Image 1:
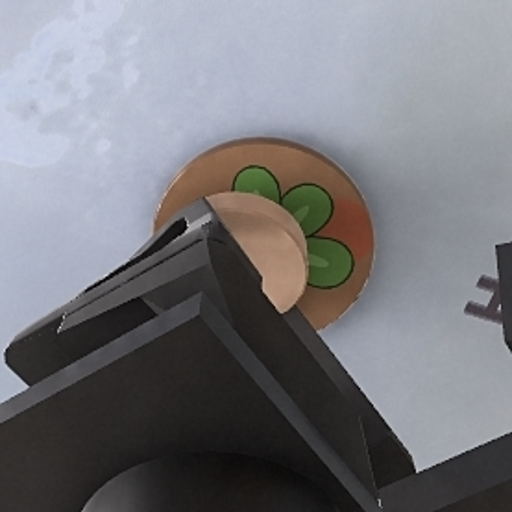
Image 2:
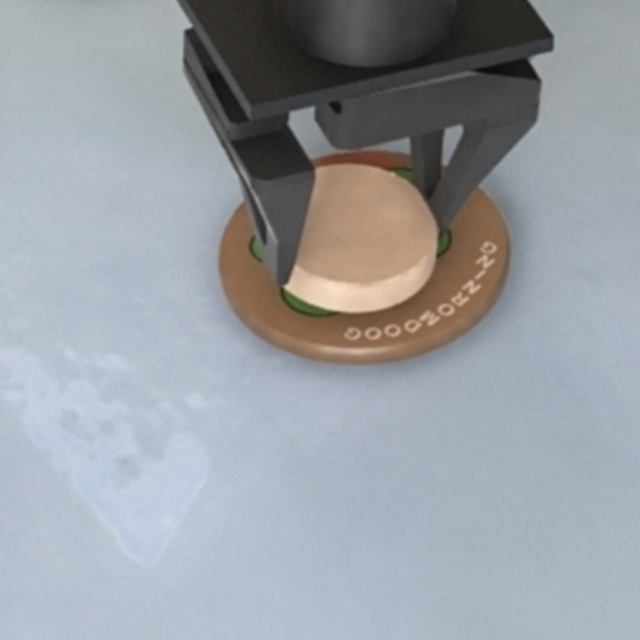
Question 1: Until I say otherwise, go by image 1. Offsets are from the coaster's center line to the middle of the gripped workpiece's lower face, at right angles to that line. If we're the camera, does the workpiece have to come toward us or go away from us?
away from us

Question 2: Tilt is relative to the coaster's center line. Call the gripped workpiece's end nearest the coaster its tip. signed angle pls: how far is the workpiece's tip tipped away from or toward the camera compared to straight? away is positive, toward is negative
-7°

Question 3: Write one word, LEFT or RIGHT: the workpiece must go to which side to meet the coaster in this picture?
RIGHT
